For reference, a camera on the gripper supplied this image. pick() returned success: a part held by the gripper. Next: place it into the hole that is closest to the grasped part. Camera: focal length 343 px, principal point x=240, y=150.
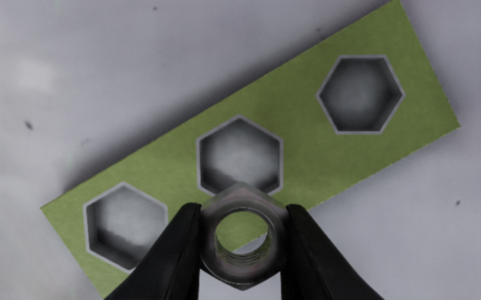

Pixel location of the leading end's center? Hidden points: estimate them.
x=241, y=227
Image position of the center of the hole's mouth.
x=239, y=164
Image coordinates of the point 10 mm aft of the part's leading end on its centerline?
x=242, y=238
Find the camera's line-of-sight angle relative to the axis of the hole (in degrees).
11
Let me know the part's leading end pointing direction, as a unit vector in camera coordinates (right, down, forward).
[-0.01, -0.07, 1.00]
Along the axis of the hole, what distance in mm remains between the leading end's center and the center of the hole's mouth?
Hard to tell from nearly end-on: about 16 to 29 mm. A side view would help.
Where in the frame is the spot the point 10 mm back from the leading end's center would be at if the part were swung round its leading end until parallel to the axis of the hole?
x=242, y=241
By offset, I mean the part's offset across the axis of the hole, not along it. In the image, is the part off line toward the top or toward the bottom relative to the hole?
Toward the bottom
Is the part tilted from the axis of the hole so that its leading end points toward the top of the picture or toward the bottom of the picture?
down
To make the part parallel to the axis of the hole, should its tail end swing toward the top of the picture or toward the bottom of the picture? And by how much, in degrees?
5° down
